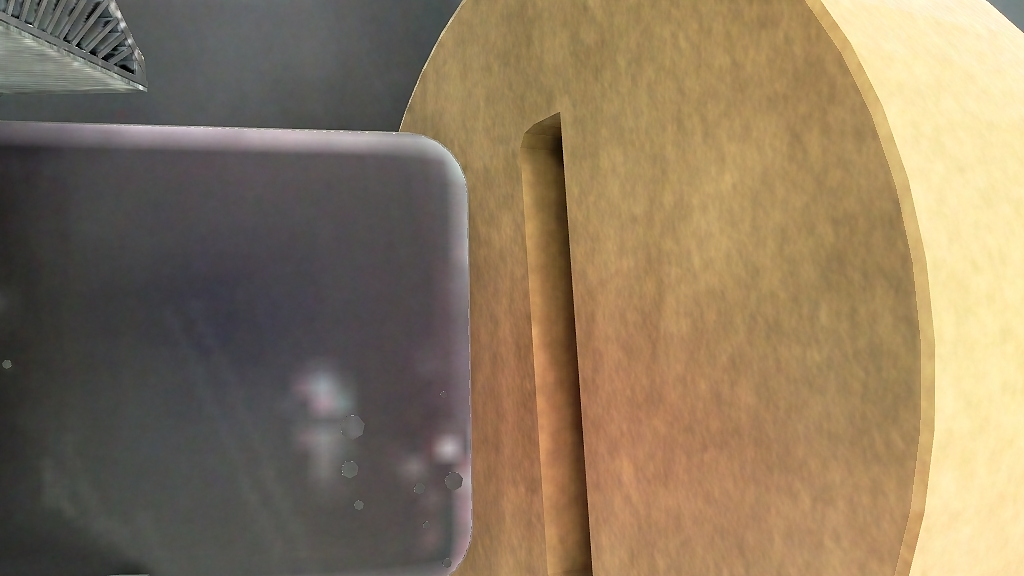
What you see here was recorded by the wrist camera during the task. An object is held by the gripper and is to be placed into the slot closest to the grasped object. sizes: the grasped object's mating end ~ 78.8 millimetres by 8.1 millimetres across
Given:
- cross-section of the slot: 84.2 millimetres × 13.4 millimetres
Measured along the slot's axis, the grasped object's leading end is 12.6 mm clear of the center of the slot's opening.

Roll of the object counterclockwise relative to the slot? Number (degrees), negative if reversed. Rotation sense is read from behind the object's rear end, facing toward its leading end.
-6
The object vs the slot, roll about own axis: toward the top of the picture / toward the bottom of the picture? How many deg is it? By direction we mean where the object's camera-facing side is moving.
6 degrees down
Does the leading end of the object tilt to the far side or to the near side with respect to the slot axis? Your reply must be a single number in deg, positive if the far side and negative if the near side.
-18
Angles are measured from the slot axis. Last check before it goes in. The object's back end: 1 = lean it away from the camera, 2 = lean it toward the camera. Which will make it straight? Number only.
2
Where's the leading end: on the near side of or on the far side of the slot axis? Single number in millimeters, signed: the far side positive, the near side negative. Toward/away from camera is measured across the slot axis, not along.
9
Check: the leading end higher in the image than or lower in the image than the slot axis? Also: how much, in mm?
1 mm lower
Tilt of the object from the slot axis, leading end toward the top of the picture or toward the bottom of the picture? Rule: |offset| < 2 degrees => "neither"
neither
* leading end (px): (466, 358)
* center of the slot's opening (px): (554, 353)
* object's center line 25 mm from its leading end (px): (324, 362)
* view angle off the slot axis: 55 degrees
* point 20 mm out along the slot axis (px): (456, 356)
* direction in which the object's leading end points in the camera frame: [0.97, -0.01, 0.26]
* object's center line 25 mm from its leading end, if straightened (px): (336, 362)
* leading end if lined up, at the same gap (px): (494, 355)
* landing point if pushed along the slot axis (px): (525, 357)
